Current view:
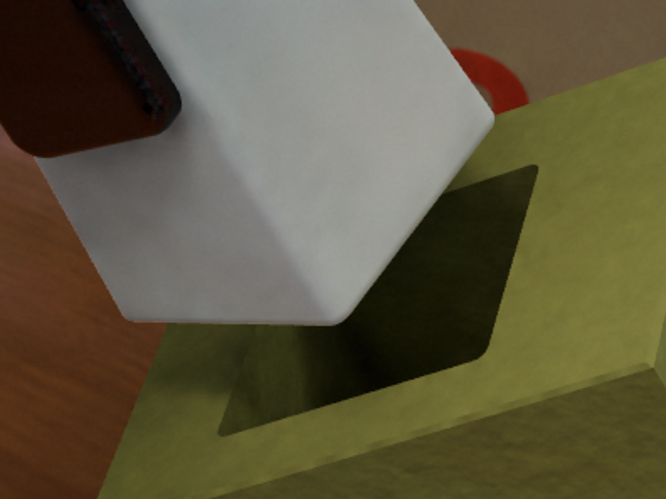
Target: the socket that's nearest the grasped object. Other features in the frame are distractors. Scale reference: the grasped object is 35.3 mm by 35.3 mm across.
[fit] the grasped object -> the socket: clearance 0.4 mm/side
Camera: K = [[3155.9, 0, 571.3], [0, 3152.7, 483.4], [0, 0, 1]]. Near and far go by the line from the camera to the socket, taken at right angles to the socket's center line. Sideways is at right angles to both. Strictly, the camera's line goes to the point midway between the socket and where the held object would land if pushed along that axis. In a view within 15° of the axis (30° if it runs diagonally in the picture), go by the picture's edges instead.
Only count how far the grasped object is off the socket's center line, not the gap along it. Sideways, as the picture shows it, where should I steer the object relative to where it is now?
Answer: Further right
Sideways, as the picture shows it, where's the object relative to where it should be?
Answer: Too far left
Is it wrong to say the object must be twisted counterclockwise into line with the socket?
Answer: No
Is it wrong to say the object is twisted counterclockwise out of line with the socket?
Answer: Yes
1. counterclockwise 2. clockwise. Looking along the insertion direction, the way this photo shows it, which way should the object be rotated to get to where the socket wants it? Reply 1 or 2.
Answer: 1
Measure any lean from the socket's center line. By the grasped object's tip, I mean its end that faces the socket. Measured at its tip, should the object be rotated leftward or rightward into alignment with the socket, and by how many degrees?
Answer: Rightward, 2°
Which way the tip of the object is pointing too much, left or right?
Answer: It points too much to the left.
